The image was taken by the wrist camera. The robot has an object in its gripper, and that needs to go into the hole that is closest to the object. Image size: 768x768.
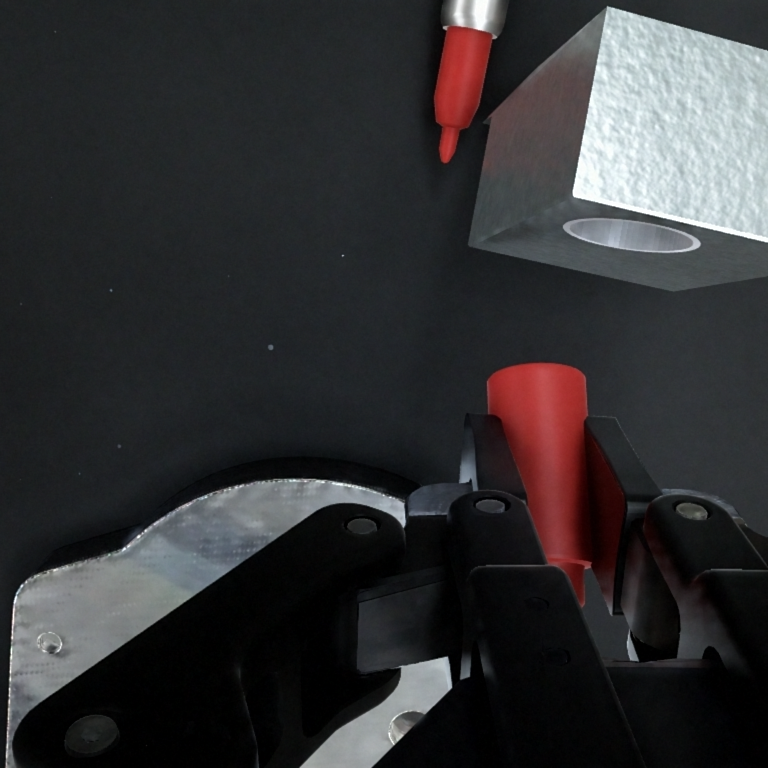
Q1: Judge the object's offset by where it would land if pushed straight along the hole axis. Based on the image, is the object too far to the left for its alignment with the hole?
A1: Yes

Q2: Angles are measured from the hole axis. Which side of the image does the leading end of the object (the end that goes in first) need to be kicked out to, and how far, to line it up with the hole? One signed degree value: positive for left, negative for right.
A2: -12.7°

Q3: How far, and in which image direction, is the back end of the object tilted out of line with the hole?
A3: 12.7° to the right

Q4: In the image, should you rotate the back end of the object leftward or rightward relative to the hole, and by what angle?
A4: Leftward, 12.7°

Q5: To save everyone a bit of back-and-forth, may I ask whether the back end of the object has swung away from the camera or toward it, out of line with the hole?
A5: Toward

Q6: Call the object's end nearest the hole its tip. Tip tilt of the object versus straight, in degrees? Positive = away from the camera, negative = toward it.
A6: +17.0°

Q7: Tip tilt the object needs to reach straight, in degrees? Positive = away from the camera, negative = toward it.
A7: -17.0°

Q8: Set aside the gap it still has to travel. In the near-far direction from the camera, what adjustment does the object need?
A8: Move it nearer the camera.

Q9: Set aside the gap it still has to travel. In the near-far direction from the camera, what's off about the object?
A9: It's too far from the camera.

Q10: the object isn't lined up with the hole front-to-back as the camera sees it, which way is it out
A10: back, away from the camera
